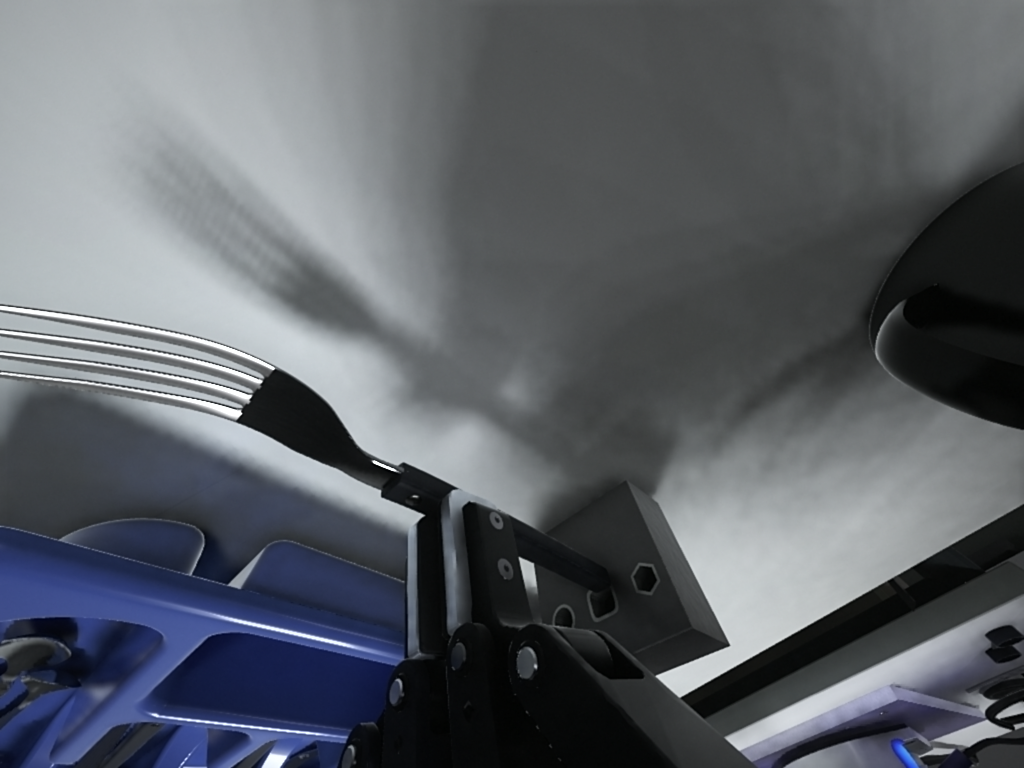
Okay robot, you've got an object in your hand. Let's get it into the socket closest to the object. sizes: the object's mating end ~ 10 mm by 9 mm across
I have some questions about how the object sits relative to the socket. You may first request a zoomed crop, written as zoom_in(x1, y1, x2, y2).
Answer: zoom_in(540, 520, 660, 640)
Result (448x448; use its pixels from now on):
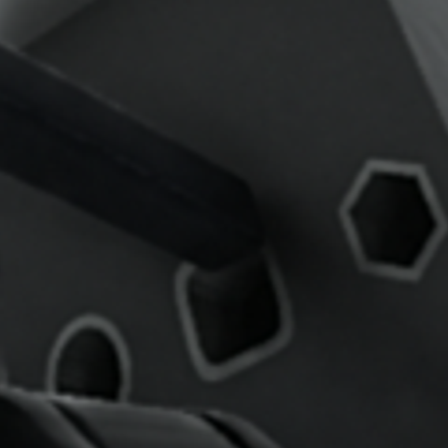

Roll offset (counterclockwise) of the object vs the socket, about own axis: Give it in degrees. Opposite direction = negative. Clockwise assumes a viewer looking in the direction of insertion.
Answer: -1

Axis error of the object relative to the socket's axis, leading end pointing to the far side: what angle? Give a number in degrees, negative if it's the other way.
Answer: +1

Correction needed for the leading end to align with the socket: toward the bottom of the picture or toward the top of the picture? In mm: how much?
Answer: 7.4 mm down

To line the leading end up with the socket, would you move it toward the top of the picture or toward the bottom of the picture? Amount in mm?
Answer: 7.4 mm down

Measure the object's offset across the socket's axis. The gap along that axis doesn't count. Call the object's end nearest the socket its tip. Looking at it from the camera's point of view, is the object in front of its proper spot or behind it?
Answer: behind
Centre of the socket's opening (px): (231, 301)
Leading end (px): (229, 226)
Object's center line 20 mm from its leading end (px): (125, 177)
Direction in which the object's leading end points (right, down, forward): [0.71, 0.54, 0.46]
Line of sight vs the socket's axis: 37°
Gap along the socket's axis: 1.1 mm
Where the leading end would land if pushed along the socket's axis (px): (235, 229)
